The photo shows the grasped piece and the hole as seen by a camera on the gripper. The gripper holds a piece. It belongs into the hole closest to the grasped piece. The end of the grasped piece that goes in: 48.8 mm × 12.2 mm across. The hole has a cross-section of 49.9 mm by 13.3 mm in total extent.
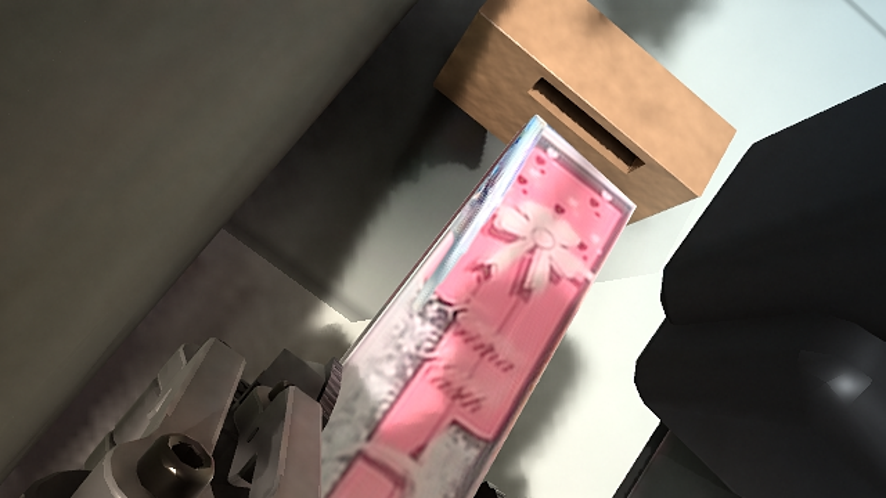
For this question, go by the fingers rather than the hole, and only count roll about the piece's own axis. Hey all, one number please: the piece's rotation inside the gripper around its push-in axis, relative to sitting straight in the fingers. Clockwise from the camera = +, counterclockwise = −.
2°
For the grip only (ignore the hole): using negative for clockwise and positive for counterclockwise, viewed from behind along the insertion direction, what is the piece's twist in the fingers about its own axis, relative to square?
-2°
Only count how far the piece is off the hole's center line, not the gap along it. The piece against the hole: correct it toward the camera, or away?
away
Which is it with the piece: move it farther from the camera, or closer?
Move it farther from the camera, 2.0 mm.
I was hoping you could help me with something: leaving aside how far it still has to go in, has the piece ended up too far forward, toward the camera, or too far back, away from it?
forward
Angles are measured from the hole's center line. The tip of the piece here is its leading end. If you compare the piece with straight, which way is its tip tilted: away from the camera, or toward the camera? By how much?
Away from the camera, 11 degrees
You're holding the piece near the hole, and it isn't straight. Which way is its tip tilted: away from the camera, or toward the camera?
away
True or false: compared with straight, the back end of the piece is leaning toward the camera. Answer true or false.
true
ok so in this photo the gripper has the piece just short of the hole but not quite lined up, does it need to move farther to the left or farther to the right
farther to the left
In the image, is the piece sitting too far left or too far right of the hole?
Right
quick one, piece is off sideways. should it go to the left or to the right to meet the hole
to the left
